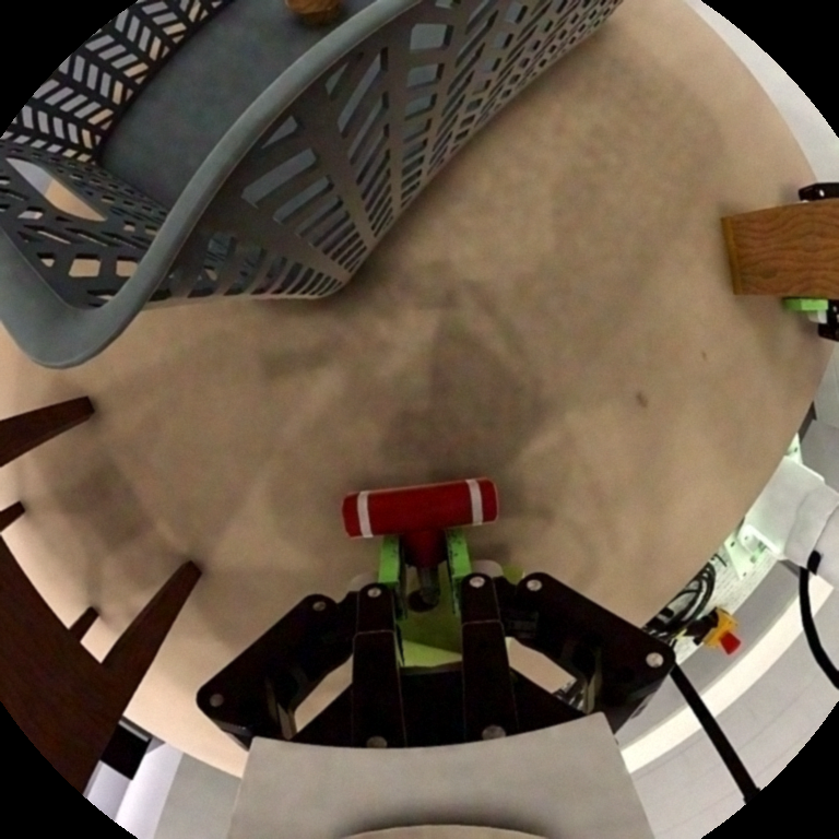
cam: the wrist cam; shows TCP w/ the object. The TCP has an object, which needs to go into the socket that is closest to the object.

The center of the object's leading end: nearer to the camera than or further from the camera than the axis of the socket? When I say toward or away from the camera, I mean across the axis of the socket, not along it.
nearer
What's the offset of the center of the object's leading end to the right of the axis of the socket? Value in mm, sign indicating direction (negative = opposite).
4.3
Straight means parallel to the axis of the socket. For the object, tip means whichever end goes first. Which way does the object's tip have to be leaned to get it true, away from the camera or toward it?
Away
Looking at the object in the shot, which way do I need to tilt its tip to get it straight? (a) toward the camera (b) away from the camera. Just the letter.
b
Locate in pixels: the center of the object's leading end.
(431,601)
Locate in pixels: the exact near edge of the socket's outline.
(423,610)
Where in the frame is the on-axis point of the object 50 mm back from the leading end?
(419,501)
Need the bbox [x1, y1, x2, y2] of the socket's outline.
[408, 590, 435, 610]
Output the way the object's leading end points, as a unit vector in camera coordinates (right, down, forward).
[0.11, 0.99, 0.04]
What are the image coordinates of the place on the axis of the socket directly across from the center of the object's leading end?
(421,596)
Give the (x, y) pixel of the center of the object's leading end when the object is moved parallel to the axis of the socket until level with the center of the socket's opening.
(431,605)
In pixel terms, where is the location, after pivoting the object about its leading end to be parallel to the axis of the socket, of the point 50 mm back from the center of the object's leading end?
(419,513)
